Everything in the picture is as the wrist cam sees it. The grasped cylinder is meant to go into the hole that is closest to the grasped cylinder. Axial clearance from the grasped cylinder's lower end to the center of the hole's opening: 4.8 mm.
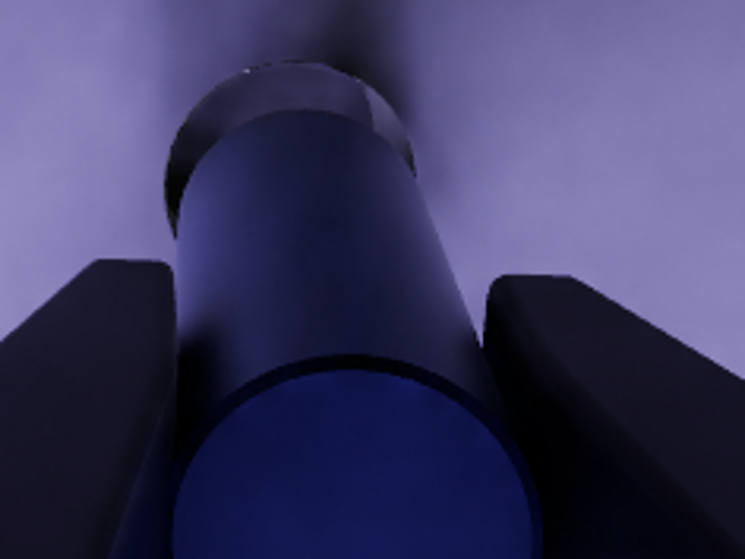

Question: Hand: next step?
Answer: Swing the grasped cylinder's back end 7° right, pivoting on its leading end. Shift the grasped cylinder 1.6 mm up in the image. Then guide it straight in.

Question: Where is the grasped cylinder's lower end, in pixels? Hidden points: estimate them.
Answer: (301, 227)

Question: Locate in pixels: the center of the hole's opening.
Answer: (290, 186)

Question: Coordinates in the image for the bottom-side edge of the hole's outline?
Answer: (288, 308)

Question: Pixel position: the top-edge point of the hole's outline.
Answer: (292, 62)

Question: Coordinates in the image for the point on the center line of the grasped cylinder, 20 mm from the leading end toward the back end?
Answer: (317, 323)

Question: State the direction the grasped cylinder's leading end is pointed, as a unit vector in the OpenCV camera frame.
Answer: [0.07, -0.16, 0.99]

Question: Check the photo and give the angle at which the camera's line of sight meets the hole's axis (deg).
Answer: 17

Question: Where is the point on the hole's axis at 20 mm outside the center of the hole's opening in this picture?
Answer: (345, 270)

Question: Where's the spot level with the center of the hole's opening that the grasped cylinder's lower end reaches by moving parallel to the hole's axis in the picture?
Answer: (290, 209)
